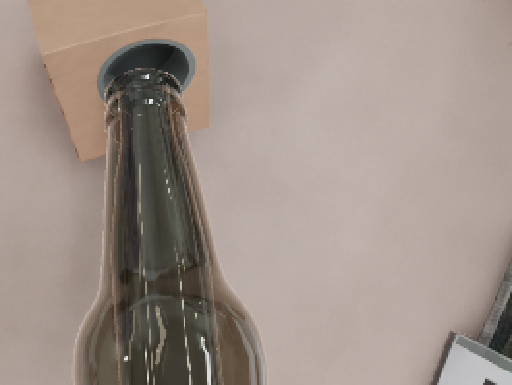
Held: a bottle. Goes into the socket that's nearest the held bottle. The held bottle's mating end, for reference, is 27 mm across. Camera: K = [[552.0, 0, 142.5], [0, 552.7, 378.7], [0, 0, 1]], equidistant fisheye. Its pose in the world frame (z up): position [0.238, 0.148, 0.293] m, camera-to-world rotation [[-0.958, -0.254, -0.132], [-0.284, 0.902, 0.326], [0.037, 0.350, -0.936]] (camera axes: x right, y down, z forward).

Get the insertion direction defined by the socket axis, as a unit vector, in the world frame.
[0.45, -0.69, -0.57]
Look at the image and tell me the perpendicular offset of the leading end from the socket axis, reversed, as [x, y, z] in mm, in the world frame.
[-1.8, -2.4, 1.5]
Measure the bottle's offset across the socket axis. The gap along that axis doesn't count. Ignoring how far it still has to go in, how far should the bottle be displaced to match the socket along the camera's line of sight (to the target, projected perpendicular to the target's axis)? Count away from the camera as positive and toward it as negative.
-1 mm
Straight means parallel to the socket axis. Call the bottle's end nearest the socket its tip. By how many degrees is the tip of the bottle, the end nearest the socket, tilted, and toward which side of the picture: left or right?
11° to the right
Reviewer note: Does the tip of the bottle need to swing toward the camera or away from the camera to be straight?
The tip needs to swing 2° away from the camera.
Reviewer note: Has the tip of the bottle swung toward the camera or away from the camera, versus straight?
The tip has swung 2° toward the camera.
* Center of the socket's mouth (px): [146, 76]
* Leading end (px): [142, 90]
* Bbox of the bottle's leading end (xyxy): [104, 65, 180, 112]
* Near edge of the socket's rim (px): [135, 46]
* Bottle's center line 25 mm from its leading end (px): [149, 149]
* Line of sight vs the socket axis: 46°
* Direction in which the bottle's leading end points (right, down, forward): [-0.08, -0.98, 0.18]
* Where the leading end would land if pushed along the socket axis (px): [139, 81]
